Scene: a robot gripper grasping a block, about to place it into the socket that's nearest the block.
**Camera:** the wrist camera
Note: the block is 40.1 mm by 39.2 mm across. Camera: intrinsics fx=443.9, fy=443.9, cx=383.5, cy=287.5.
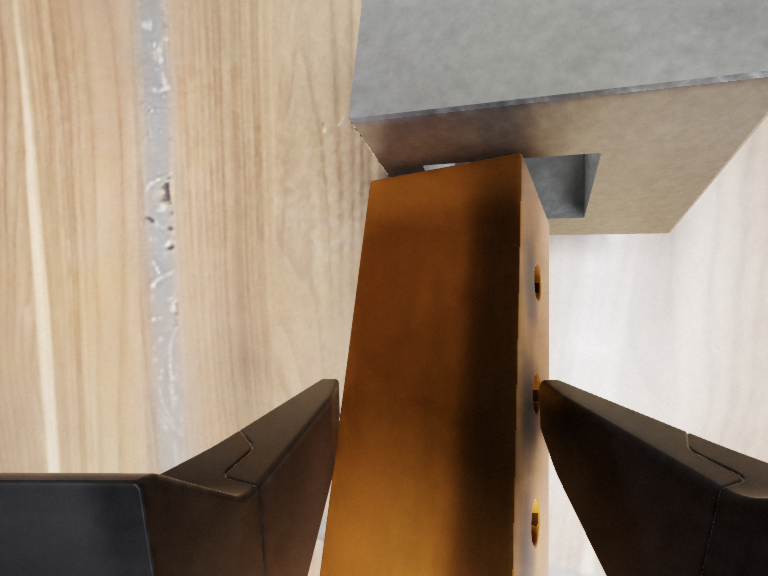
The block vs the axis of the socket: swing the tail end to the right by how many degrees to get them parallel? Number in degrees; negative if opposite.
0
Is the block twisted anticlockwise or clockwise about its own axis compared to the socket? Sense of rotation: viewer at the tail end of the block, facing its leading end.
Anticlockwise
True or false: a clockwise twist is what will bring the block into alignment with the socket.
True
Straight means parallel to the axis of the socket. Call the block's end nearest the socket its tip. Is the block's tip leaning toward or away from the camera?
It's leaning away from the camera.
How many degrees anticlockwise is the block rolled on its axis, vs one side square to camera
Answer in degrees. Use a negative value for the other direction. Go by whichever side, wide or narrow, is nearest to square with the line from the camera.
20
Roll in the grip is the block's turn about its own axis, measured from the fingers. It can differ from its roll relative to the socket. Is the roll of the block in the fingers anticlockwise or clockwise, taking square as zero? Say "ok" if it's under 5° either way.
Anticlockwise
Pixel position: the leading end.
(464, 202)
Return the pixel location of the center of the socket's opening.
(511, 194)
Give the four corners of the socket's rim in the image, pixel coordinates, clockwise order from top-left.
(422, 165), (601, 152), (584, 217), (451, 221)
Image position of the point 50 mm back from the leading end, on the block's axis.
(453, 380)
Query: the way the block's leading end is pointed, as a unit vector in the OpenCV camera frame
[0.11, -0.95, 0.28]
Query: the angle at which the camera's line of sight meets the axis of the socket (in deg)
66°
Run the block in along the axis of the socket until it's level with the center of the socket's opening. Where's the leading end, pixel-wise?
(464, 193)
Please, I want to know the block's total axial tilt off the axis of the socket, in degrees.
5°
